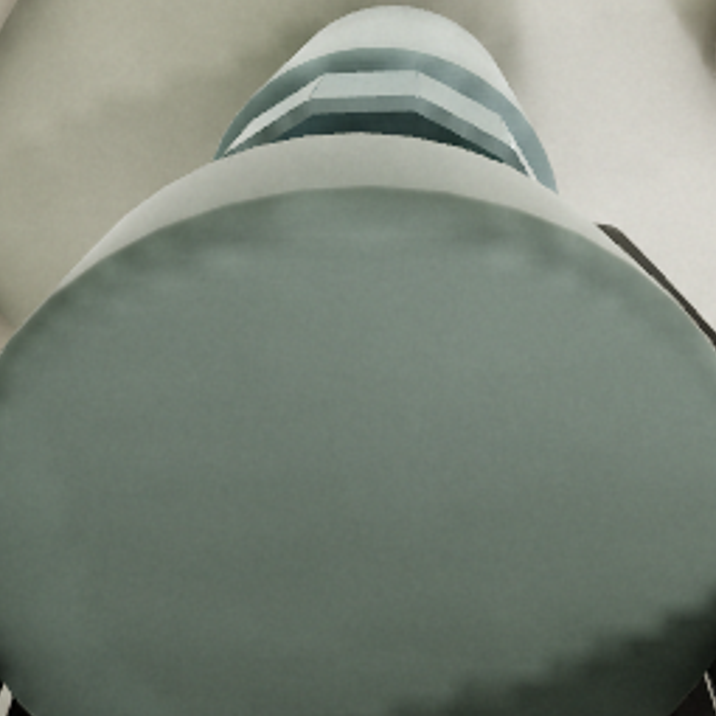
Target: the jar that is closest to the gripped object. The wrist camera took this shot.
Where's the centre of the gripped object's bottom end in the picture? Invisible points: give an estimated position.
[352, 459]
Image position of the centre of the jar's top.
[372, 282]
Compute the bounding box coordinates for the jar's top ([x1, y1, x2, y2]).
[188, 95, 561, 436]
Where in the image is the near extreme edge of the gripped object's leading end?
[396, 131]
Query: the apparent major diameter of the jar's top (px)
375 px
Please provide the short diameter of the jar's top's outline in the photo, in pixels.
339 px
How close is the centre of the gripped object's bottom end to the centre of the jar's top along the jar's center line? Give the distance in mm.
26.6 mm
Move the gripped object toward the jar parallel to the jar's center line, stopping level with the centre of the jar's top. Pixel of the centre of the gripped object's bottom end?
[377, 284]
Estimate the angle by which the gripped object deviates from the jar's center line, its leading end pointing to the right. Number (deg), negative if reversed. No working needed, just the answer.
-6
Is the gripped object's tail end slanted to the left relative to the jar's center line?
No
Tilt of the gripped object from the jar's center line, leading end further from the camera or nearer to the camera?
Further
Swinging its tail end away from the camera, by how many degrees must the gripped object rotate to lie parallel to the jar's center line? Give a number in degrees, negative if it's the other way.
6
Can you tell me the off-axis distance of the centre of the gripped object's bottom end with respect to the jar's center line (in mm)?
0.6 mm
